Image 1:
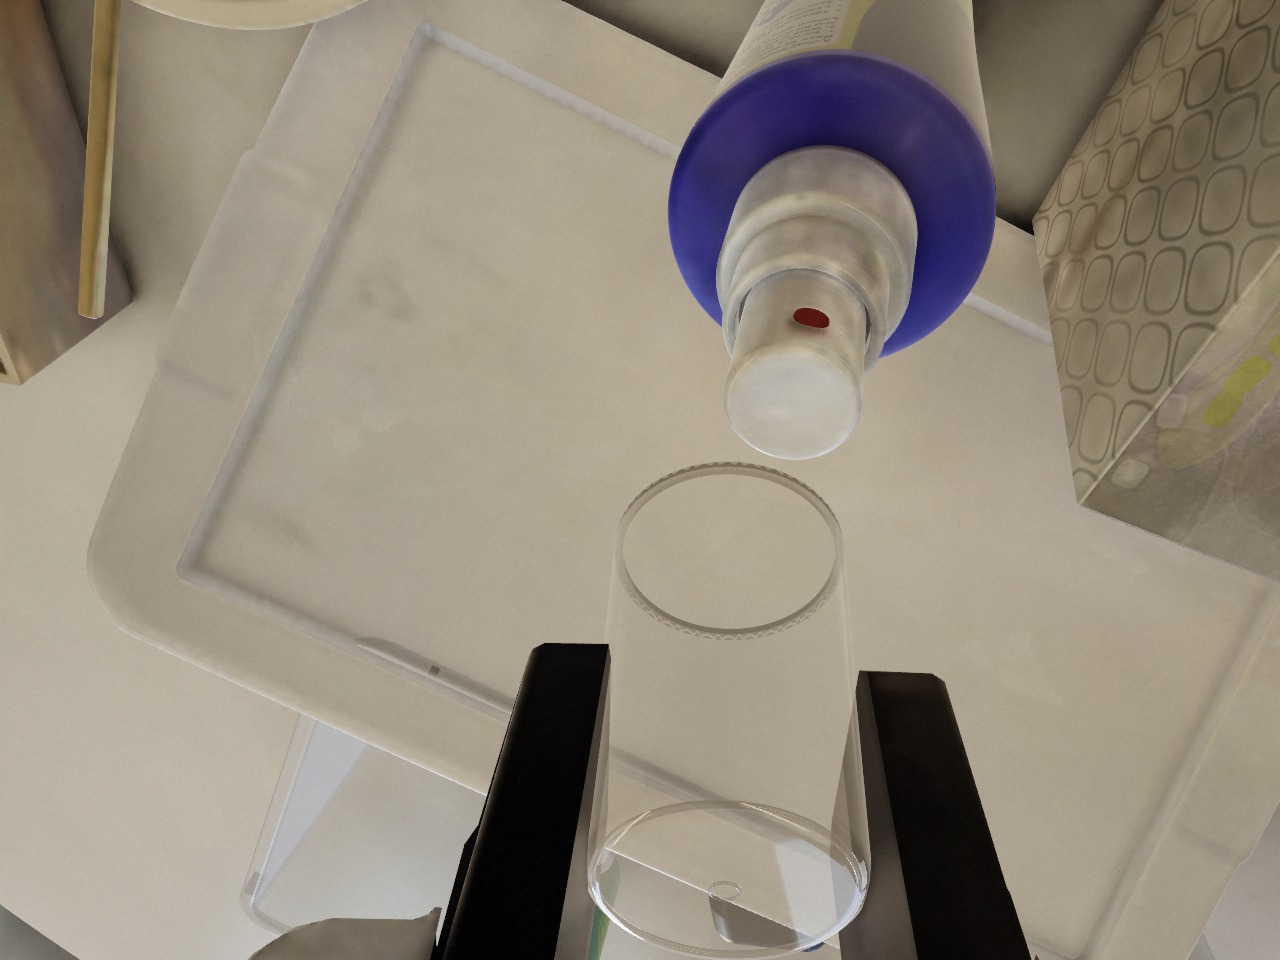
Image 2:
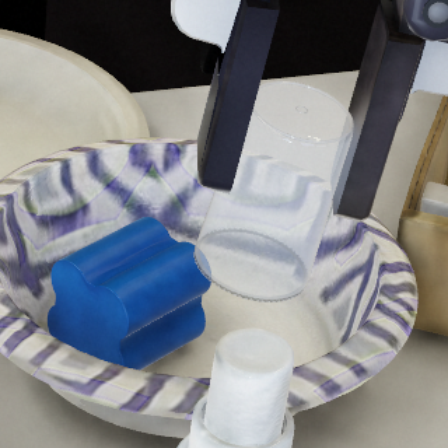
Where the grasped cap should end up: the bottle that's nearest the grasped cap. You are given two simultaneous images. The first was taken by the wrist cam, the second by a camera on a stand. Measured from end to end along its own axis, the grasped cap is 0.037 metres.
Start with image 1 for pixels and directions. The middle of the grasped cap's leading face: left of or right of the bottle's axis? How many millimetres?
3.0 mm left
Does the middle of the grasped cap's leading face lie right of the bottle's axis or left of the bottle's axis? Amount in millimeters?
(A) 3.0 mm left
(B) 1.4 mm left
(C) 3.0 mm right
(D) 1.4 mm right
A
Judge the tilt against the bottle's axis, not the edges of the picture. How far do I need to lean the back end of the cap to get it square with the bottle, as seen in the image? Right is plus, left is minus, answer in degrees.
-9°
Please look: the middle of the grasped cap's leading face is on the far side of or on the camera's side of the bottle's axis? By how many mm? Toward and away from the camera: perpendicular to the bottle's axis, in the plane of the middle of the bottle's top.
3.7 mm to the far side
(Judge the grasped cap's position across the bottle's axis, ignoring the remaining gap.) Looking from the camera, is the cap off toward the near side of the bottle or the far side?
Far side
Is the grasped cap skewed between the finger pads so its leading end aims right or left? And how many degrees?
1° left
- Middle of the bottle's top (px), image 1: (790, 407)
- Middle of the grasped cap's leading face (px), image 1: (728, 553)
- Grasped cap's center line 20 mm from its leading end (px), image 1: (726, 708)
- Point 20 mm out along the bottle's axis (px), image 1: (768, 512)
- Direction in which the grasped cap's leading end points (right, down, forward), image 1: [0.08, -0.60, 0.79]
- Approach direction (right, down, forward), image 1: [0.22, -0.59, 0.78]
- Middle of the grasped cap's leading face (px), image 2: (251, 265)
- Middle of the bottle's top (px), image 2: (255, 350)
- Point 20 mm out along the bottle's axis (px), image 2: (266, 270)
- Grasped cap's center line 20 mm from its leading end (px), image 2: (278, 182)
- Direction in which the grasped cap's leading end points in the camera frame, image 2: [-0.25, 0.79, 0.56]
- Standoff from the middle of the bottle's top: 23.3 mm
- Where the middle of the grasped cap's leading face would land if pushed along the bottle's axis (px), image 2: (238, 358)
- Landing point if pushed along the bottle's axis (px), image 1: (758, 427)
